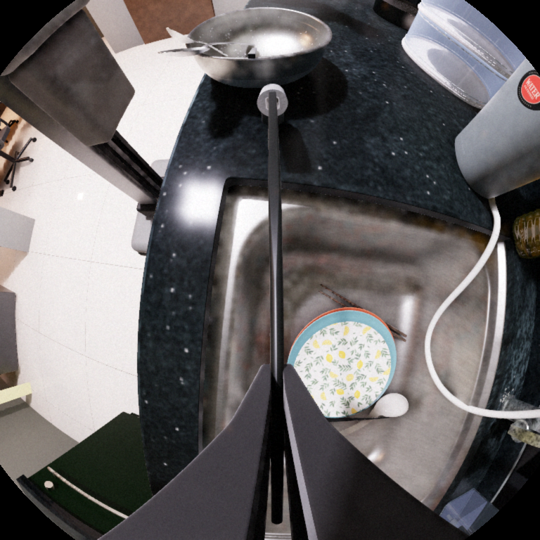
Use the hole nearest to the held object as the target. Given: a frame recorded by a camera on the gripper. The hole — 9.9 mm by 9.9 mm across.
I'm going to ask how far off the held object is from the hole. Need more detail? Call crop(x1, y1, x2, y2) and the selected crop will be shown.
crop(220, 40, 320, 140)
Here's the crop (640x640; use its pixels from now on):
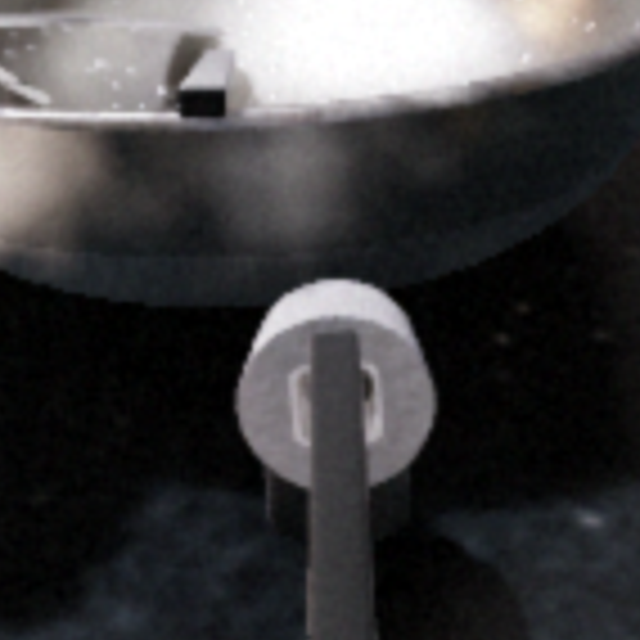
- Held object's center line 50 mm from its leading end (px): (341, 549)
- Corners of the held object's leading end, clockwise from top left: (309, 331), (358, 327), (362, 368), (314, 371)
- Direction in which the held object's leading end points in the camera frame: [0.00, -0.92, 0.39]
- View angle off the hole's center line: 10°
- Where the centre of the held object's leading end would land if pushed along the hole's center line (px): (336, 337)

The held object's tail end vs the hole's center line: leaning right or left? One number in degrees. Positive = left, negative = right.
-1

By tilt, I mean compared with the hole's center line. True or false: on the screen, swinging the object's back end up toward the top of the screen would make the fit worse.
False

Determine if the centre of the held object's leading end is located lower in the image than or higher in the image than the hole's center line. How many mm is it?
Higher, 9 mm
